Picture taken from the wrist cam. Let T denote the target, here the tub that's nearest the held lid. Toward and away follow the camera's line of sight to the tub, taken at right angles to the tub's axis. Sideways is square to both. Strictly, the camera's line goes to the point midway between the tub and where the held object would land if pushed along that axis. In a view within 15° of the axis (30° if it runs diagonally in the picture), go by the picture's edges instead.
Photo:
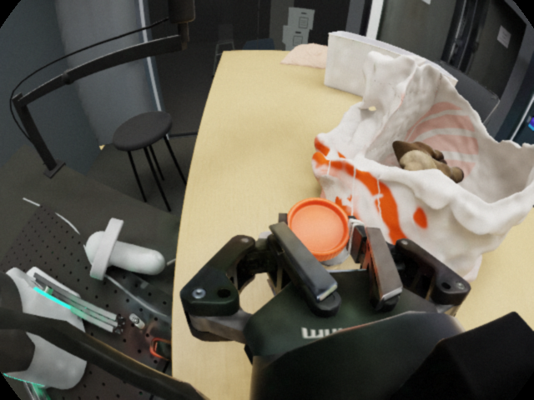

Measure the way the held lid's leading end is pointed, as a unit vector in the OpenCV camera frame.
[0.01, 0.59, 0.81]
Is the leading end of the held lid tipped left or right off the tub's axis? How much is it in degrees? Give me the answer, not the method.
0°
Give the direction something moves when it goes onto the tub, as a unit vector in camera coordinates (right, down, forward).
[-0.04, 0.65, 0.76]
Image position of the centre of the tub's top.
[327, 242]
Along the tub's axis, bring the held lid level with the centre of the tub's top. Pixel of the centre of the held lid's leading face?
[312, 241]
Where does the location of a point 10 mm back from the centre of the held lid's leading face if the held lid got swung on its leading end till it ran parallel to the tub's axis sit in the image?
[319, 223]
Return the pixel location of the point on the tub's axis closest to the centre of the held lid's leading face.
[332, 231]
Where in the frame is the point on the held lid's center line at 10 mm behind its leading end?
[319, 224]
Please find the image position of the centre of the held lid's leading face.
[316, 230]
